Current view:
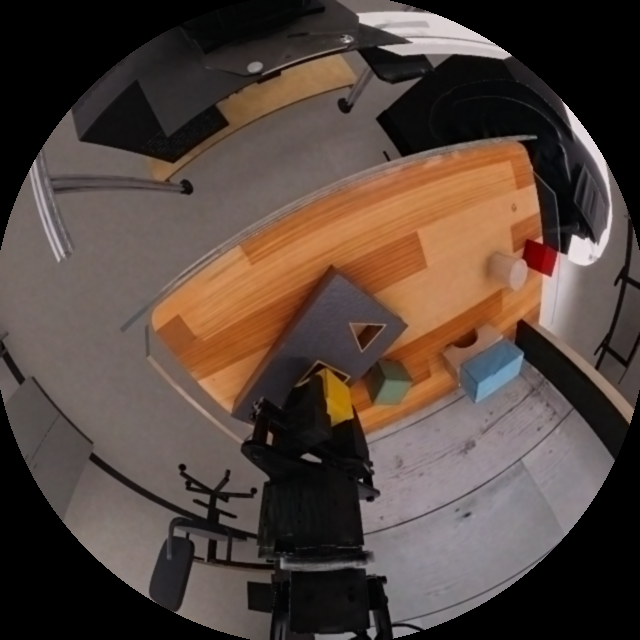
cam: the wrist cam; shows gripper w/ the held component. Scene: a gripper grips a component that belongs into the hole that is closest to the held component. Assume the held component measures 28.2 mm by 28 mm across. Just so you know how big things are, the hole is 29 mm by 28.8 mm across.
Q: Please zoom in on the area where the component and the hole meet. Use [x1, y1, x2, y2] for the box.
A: [270, 310, 370, 410]
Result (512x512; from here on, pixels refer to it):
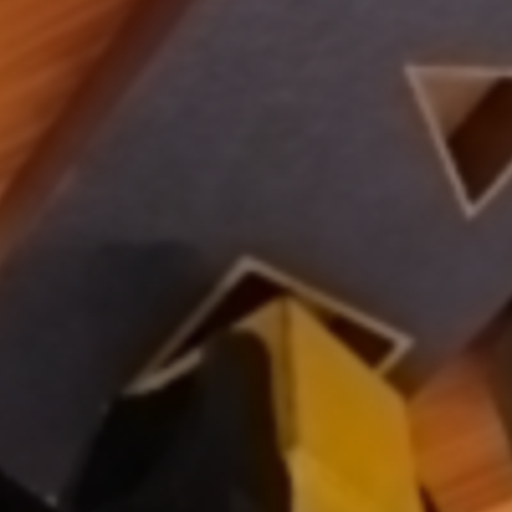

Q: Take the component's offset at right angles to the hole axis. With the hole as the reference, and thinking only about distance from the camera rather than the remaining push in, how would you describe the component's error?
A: Closer to the camera than the target

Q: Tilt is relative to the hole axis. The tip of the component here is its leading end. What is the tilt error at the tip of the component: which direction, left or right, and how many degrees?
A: Right, 5°

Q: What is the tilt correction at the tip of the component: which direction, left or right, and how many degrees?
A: Left, 5°

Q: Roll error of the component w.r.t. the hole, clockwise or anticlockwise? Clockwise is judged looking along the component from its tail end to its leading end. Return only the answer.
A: Clockwise

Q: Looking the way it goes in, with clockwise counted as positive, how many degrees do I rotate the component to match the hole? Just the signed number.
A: -14

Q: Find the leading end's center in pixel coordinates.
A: [270, 392]

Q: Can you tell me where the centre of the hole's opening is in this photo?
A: [268, 369]

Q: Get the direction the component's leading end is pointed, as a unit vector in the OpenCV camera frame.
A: [-0.03, -0.46, 0.89]

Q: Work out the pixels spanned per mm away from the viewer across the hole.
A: 4.7

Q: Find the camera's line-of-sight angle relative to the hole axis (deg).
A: 43

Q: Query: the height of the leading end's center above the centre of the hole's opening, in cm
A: 0.82

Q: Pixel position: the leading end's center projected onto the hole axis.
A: [274, 406]

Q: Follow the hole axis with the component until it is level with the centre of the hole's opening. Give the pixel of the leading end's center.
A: [264, 354]
